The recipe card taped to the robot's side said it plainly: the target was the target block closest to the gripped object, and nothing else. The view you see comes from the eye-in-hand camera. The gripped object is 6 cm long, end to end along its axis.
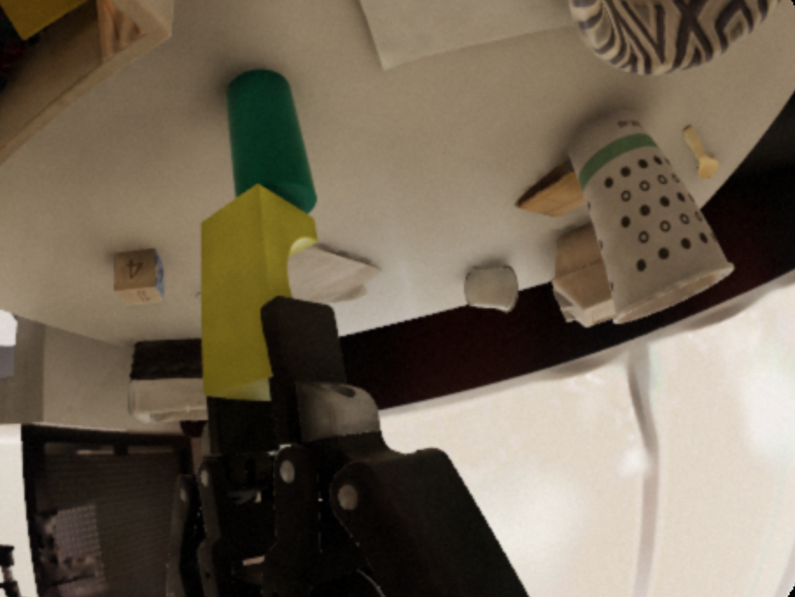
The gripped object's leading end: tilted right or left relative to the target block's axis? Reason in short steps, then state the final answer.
Leading end at [257, 220]
50 mm back along its center line: [269, 358]
If it were straight, that would be at [276, 360]
The difference has a component of 6.4 px left
At about 3.28 px/mm, that's 6.4 / 3.28 = 2.0 mm
Its rear end leans asin(2.0 / 50) = 2° that way, so its leading end points right
Final answer: right
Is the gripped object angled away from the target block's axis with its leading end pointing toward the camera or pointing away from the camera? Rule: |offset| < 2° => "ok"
away
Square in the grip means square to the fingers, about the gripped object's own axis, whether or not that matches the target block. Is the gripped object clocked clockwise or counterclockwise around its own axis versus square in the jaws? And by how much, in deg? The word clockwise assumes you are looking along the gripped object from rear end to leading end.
12° clockwise
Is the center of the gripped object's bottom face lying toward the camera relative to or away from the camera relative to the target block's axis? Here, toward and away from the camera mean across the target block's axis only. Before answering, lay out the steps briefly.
Leading end at [257, 220], target block at [277, 206]
Gap along the axis ≈ 3.4 mm
Pushed straight on, it lands at [256, 212]
Its miss has a component of 2.9 px away from the camera
Scale that way ≈ 1.5 px/mm
Offset = 2.9 / 1.5 = 1.9 mm
Final answer: away
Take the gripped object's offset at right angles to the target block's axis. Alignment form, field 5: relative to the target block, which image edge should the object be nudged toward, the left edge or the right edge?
Right edge
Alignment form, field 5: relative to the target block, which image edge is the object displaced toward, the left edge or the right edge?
Left edge
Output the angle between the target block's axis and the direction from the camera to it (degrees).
57
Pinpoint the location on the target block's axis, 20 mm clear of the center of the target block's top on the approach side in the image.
[285, 256]
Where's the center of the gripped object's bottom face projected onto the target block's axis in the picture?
[278, 214]
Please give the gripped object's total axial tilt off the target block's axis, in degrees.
5
